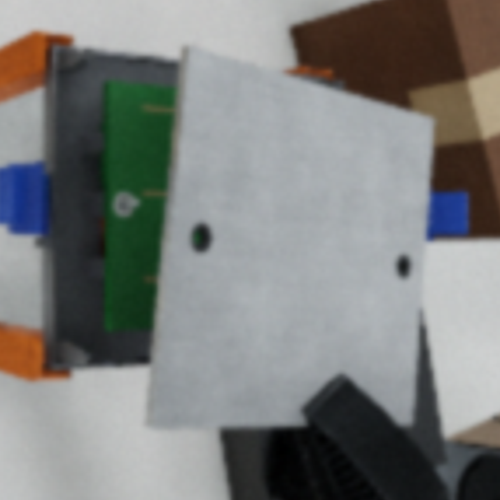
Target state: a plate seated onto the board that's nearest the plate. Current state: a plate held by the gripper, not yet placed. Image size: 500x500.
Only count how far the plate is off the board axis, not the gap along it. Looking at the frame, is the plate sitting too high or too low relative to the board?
Too low
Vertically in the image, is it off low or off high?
Low
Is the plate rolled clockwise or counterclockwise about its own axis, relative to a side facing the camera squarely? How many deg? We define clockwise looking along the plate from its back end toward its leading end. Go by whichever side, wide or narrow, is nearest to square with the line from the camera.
2° clockwise
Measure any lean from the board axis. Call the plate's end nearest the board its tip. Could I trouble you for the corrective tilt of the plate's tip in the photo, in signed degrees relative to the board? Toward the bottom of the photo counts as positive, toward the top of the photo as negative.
+4°
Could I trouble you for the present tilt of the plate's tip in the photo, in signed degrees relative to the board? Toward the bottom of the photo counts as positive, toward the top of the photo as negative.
-4°
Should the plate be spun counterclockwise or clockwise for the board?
Counterclockwise
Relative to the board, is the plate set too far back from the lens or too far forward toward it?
Too far forward toward the lens, 8.5 mm.
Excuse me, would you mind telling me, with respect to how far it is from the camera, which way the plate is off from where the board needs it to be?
Too near the camera
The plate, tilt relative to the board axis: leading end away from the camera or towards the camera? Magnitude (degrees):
7° towards
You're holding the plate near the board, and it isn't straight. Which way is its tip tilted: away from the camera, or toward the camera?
toward
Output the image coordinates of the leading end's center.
(303, 252)
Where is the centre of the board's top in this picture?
(236, 208)
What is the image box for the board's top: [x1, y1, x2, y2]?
[107, 79, 349, 331]
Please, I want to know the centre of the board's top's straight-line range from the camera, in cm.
38.6 cm
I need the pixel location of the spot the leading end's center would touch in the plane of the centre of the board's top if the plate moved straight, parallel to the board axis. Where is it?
(222, 252)
